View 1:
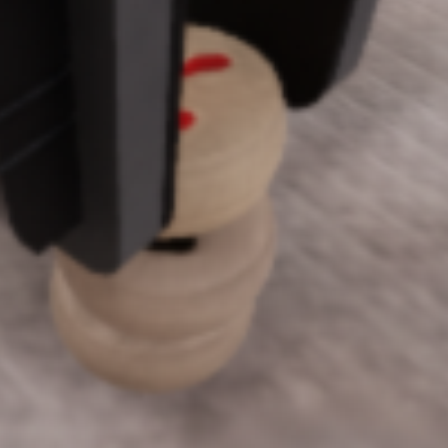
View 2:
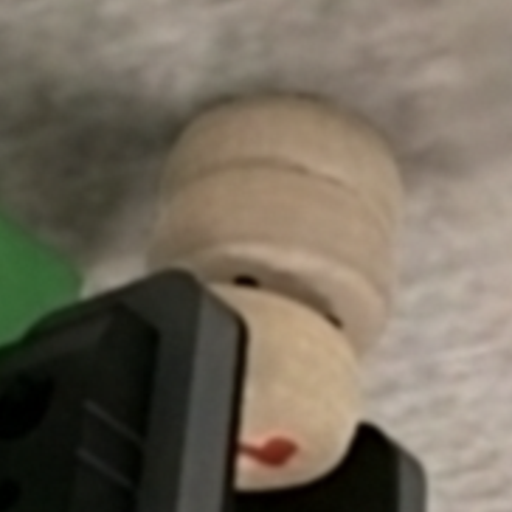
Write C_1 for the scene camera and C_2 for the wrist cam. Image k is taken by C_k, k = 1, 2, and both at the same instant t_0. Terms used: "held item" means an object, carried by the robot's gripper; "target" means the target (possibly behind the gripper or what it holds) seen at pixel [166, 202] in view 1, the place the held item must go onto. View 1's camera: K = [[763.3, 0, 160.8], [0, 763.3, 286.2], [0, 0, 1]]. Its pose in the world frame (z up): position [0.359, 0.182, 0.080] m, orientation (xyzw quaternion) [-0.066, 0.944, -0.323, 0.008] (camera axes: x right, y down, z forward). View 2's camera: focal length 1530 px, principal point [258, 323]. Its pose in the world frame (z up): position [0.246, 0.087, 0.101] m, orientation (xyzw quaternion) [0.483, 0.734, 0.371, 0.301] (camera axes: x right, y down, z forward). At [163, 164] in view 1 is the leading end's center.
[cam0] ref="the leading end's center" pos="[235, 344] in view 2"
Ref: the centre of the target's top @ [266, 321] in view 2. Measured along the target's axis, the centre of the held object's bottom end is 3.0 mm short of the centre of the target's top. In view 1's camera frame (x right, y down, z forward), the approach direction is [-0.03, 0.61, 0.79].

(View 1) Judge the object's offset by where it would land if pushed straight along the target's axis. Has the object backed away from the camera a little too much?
Yes
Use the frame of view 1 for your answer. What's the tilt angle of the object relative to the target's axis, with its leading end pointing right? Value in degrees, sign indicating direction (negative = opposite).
+3
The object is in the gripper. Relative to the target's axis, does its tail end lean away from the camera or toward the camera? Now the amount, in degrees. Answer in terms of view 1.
2° away
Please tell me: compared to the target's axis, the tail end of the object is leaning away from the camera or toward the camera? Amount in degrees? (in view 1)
2° away
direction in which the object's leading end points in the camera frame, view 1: [0.03, 0.64, 0.77]
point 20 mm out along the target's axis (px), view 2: [248, 508]
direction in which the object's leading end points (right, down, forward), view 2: [0.13, -0.85, 0.50]
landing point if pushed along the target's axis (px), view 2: [237, 318]
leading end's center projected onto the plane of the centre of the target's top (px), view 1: [162, 184]
